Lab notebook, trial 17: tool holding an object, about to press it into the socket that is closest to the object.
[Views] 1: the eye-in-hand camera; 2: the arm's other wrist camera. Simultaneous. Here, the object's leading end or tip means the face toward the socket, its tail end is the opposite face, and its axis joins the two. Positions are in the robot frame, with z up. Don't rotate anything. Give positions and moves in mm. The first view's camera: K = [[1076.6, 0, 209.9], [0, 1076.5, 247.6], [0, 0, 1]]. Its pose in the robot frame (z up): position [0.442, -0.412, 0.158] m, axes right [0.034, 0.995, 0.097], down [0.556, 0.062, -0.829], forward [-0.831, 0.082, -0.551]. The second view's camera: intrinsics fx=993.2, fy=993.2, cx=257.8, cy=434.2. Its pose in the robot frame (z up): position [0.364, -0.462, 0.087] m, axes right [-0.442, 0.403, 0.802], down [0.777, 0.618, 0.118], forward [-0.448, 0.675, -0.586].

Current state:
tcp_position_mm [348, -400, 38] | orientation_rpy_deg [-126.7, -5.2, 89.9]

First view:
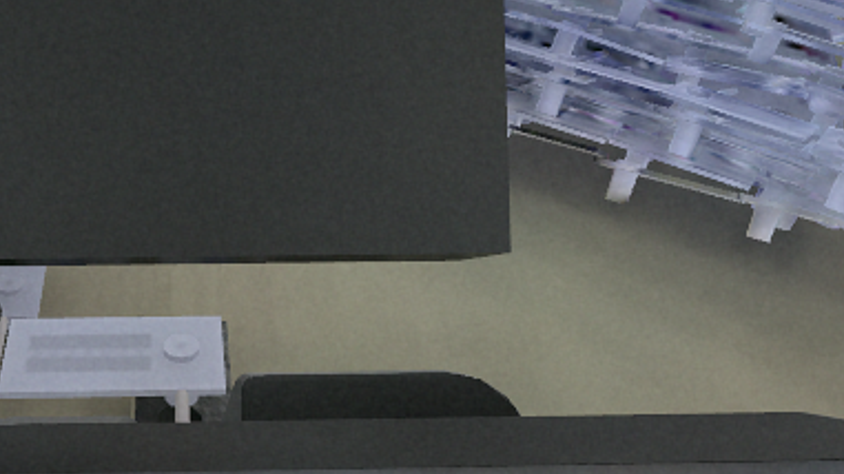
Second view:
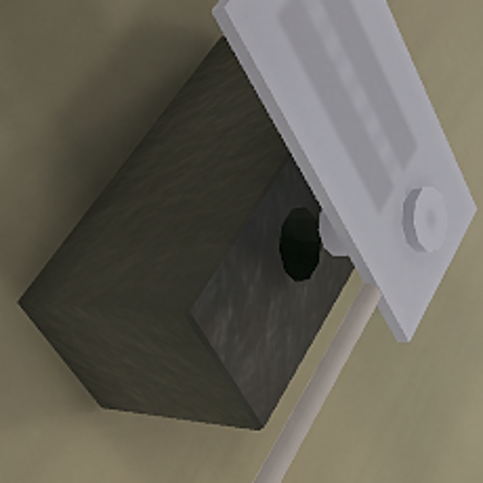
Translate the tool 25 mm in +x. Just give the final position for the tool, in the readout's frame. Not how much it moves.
[373, -400, 38]
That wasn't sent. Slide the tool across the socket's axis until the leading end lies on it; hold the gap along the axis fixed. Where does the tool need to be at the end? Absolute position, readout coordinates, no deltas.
[351, -400, 38]
